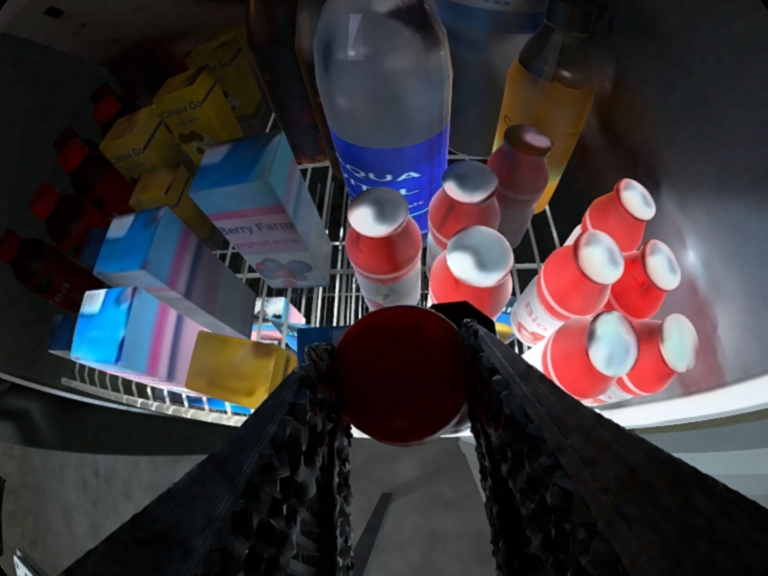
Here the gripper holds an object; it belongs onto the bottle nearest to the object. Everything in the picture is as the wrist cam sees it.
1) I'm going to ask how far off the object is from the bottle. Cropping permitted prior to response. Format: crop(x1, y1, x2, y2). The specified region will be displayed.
crop(260, 240, 540, 520)
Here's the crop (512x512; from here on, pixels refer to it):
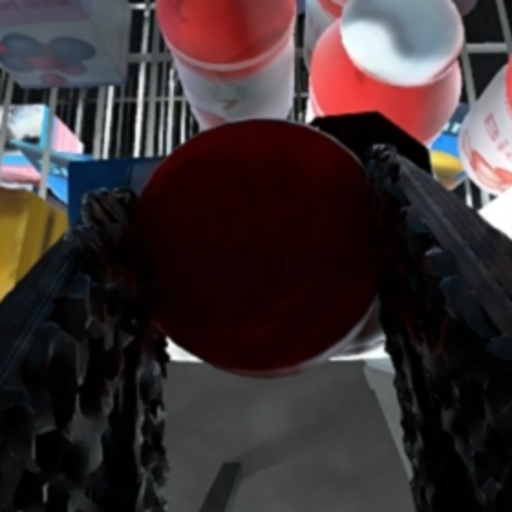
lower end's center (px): [265, 262]
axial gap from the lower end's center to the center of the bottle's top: 4 mm
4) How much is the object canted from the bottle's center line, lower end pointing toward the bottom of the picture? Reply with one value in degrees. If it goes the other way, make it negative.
3
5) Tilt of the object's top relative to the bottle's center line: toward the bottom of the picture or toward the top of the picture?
up
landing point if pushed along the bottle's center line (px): [266, 265]
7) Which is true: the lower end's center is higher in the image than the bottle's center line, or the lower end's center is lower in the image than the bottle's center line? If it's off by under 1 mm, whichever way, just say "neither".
lower
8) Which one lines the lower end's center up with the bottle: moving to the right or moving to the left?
right
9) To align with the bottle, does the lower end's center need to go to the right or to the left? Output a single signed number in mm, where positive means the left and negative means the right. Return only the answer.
-13
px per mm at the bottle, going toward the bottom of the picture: 6.8
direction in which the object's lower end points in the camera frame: [0.13, 0.45, 0.89]
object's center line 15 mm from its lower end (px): [256, 238]
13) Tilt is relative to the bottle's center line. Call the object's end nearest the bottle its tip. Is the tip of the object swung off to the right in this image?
Yes.
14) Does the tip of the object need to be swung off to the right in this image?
No.
